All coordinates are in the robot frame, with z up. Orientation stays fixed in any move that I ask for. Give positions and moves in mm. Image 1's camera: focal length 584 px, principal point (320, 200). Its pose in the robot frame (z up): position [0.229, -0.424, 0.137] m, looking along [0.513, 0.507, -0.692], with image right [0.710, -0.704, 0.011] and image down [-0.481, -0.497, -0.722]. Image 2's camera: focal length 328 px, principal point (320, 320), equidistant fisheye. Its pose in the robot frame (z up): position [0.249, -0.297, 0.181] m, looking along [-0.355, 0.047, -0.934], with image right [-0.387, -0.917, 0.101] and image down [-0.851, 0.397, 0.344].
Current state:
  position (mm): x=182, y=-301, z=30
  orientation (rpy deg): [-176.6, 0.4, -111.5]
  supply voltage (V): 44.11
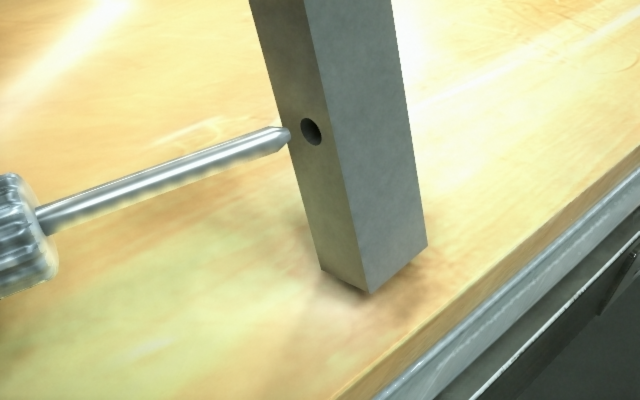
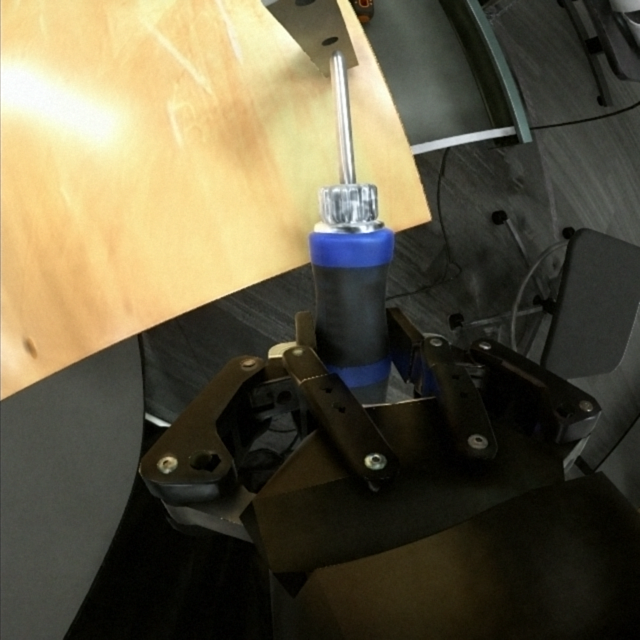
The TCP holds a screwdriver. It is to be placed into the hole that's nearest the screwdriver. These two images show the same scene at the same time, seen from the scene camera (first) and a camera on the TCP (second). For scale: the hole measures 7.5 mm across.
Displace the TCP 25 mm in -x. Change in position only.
x=-25, y=0, z=0
